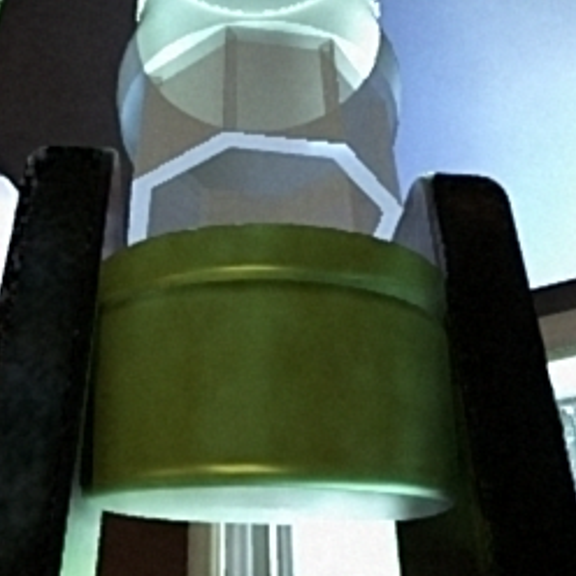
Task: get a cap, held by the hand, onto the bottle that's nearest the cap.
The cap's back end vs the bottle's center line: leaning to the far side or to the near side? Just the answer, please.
far side
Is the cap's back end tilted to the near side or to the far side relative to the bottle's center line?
far side
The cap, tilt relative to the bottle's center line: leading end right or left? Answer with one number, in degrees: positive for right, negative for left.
1.4
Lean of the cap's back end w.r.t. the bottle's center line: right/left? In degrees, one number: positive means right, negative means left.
-1.4
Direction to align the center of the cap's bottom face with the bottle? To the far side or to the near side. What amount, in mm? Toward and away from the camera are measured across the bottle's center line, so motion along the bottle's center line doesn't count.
near side, 2.8 mm
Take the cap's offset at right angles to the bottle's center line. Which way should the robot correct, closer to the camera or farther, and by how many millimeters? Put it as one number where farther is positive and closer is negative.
-2.8 mm
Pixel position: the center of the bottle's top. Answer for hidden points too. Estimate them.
[260, 231]
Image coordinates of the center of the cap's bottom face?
[266, 293]
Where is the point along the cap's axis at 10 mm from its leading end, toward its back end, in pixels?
[265, 422]
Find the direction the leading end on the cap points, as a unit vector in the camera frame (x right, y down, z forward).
[0.02, -0.90, 0.43]
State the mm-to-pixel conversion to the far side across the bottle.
8.0
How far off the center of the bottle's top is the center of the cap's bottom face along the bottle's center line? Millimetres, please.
3.9 mm
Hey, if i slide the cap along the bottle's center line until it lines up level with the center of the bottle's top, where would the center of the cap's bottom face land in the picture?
[265, 253]
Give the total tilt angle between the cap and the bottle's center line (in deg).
16.0°
